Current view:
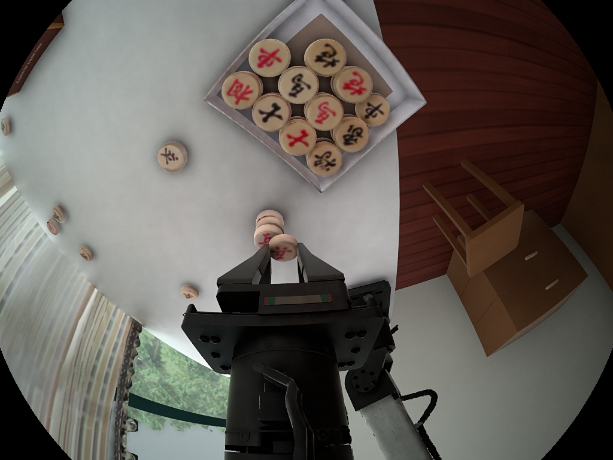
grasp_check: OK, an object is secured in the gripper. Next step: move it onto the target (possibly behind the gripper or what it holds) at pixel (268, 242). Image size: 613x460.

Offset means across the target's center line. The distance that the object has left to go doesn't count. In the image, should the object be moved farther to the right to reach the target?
No
